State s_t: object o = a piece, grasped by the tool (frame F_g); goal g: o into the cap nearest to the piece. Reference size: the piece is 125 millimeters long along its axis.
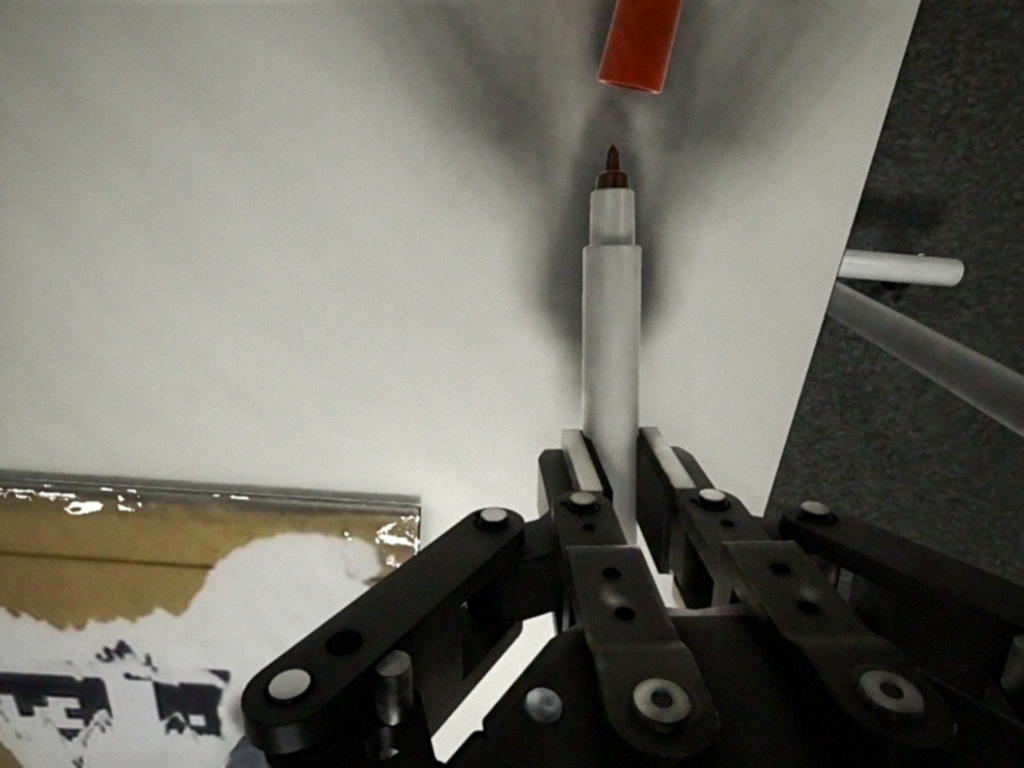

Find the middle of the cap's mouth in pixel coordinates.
[628, 86]
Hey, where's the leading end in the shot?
[612, 143]
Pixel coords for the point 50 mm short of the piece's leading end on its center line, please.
[611, 339]
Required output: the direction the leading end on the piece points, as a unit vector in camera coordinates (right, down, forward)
[-0.01, -0.99, -0.11]
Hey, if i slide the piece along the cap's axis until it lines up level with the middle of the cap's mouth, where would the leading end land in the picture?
[627, 85]
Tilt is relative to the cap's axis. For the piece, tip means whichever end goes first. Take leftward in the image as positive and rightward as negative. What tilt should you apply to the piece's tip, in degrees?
-14°
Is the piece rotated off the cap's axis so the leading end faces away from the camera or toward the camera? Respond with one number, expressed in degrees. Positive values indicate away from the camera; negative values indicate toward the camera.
16
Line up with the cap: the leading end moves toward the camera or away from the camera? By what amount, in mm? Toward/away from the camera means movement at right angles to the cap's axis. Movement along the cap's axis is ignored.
Can't tell exactly from this view: somewhere between 7.0 mm toward and 8.0 mm away. A closer look or another angle would help.
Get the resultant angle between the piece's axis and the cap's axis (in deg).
21 degrees
